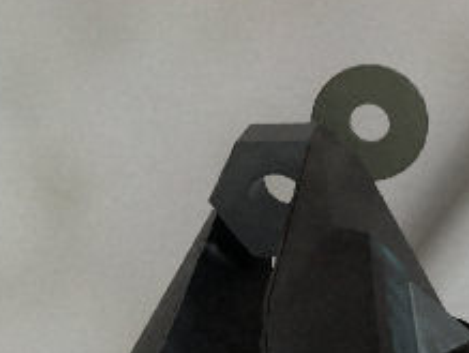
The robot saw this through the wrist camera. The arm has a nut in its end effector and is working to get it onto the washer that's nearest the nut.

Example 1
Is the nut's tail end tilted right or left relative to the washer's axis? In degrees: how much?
2 degrees left
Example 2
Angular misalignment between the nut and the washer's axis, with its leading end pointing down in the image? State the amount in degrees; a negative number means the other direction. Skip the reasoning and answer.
-9
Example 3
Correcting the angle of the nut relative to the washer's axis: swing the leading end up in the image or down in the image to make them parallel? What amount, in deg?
9 degrees down
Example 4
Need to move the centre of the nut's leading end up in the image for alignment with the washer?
Yes
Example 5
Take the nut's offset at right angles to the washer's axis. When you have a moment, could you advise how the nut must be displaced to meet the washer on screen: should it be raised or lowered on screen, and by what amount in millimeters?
Raised, 5.1 mm
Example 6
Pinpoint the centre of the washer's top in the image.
(368, 124)
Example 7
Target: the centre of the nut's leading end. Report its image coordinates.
(292, 176)
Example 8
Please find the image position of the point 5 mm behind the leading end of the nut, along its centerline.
(282, 193)
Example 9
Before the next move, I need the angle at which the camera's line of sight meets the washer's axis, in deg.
13
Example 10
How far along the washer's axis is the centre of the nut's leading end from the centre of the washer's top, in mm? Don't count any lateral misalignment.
Can't tell exactly when looking along the axis: roughly 2 to 15 mm. A side view would settle it.
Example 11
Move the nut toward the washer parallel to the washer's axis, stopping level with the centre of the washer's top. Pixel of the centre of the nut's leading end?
(306, 159)
